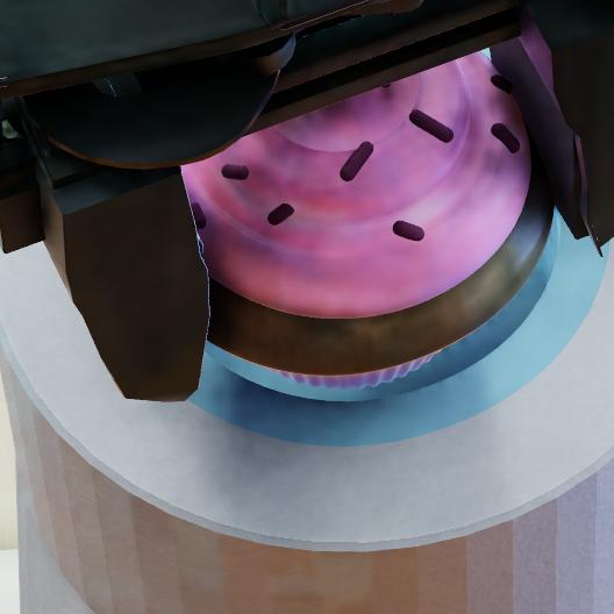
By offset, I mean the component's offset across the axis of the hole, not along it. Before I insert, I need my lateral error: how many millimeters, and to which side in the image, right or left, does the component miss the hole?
1.6 mm, left

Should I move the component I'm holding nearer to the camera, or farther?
I should move it farther.

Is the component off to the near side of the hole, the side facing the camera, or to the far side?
near
